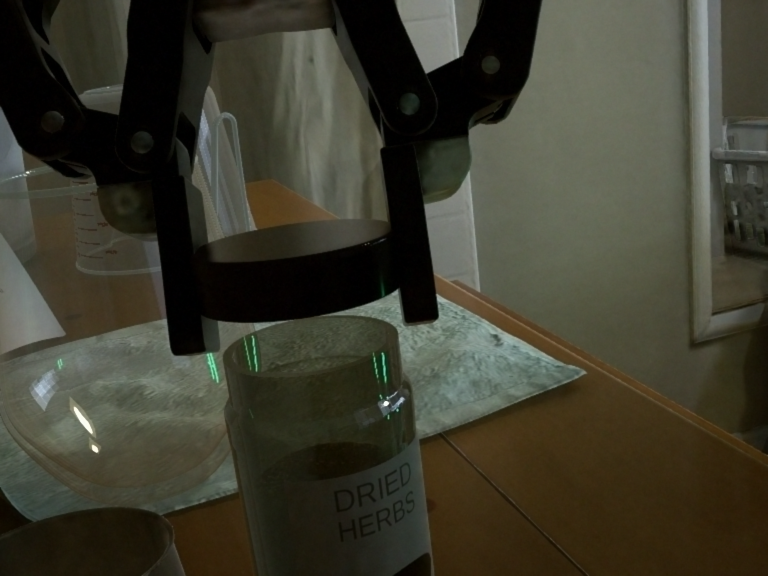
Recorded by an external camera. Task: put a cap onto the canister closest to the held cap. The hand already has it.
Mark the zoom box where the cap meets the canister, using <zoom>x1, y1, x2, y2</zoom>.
<zoom>90, 110, 430, 450</zoom>
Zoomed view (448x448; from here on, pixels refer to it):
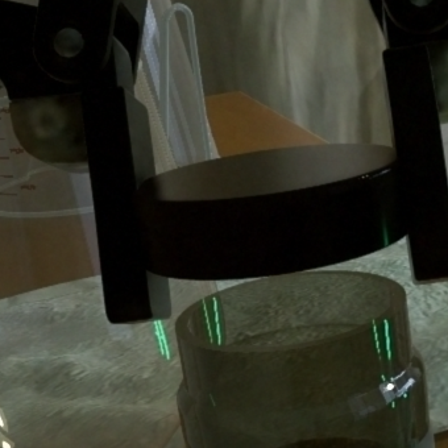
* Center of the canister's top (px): [291, 307]
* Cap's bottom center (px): [278, 242]
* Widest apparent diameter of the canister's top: 232 px
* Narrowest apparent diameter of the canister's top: 74 px
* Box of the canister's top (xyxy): [174, 270, 404, 352]
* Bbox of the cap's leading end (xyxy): [142, 209, 413, 281]
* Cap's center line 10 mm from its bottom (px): [269, 182]
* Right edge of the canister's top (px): [406, 290]
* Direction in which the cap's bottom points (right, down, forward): [0.12, 0.97, 0.23]
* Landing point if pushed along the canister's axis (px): [288, 309]
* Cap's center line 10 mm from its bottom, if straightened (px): [269, 182]
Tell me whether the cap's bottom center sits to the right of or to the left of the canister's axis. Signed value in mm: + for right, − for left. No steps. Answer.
0
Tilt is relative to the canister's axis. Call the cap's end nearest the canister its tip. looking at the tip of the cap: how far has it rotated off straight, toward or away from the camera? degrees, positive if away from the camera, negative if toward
-3°
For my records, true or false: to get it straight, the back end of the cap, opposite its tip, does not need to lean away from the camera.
True
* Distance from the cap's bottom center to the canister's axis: 1 mm
